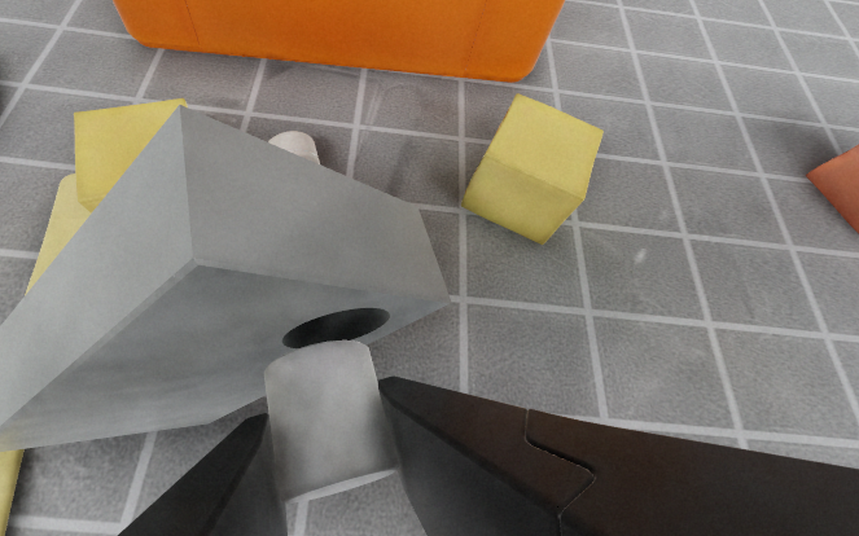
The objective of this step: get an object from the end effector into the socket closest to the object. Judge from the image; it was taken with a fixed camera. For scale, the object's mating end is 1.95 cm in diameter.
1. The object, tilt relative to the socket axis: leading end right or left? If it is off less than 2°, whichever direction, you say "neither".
neither
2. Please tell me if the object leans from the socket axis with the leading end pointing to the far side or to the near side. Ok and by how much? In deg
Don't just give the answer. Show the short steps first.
If it were straight, the object would be seen about 77° from end-on
It's seen about 71° from end-on
Its tail end leans 77 - 71 = 6° to the near side, so its leading end points to the far side
Final answer: 6° to the far side
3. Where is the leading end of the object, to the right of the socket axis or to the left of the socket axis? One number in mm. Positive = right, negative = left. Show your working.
Leading end at (317, 361), socket at (337, 329)
Gap along the axis ≈ 5.1 mm
Pushed straight in, it lands at (312, 335)
Its miss has a component of 25.5 px left
Scale that way ≈ 5.31 px/mm
Offset = 25.5 / 5.31 = 4.8 mm
Final answer: -4.8
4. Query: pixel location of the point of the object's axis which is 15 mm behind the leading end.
(333, 447)
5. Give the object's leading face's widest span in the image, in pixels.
108
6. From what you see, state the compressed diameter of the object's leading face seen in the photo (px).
34
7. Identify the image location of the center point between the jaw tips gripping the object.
(333, 410)
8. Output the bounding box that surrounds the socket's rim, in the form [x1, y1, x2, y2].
[282, 307, 389, 348]
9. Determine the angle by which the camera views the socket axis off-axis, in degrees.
74
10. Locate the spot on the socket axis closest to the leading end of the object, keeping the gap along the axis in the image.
(343, 355)
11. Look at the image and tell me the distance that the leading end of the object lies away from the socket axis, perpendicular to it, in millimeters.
4.8
